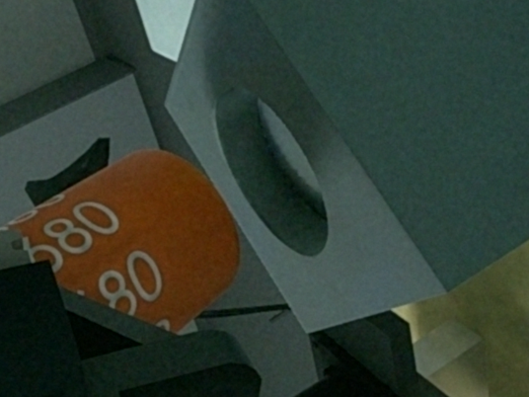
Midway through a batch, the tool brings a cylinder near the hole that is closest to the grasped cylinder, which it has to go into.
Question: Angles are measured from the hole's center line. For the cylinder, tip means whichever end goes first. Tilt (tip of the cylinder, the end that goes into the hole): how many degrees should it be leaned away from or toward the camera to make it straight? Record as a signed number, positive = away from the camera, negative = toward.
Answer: -26°
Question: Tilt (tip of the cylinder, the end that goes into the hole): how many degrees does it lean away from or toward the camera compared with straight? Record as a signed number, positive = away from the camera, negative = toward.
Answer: 26°
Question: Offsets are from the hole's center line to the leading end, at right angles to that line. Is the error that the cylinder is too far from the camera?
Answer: Yes
